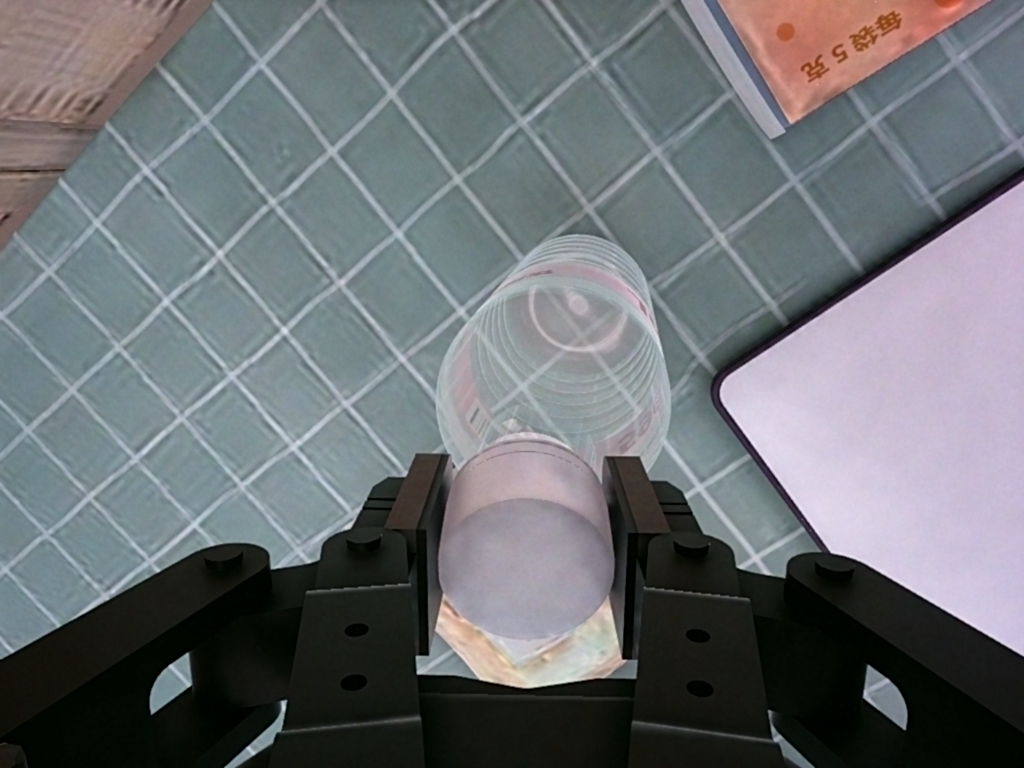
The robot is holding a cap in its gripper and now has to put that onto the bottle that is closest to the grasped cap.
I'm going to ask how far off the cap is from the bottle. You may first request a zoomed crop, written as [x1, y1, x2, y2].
[360, 320, 630, 590]
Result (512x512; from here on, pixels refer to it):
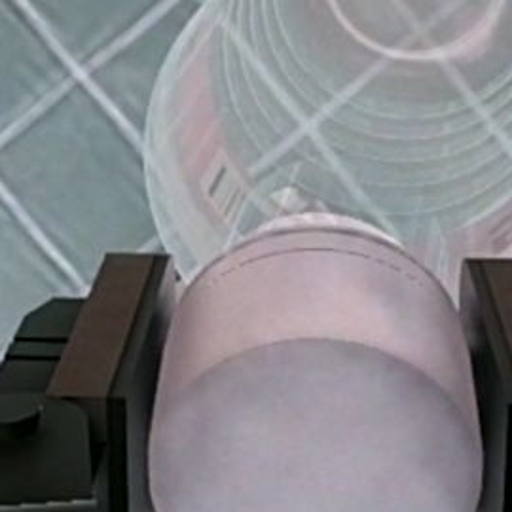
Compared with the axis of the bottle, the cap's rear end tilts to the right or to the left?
Right
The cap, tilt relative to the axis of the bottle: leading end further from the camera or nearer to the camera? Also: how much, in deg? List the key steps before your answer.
Leading end at (315, 354)
20 mm back along its center line: (314, 474)
If it were straight, that would be at (291, 447)
The difference has a component of 21.7 px further from the camera
At about 9.8 px/mm, that's 21.7 / 9.8 = 2.2 mm
Its rear end leans asin(2.2 / 20) = 6° that way, so its leading end points nearer to the camera
Final answer: 6 degrees nearer
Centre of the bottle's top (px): (319, 327)
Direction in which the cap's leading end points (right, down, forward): [0.02, -0.41, 0.91]
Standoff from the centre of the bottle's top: 6.9 mm
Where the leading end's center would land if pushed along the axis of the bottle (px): (322, 327)
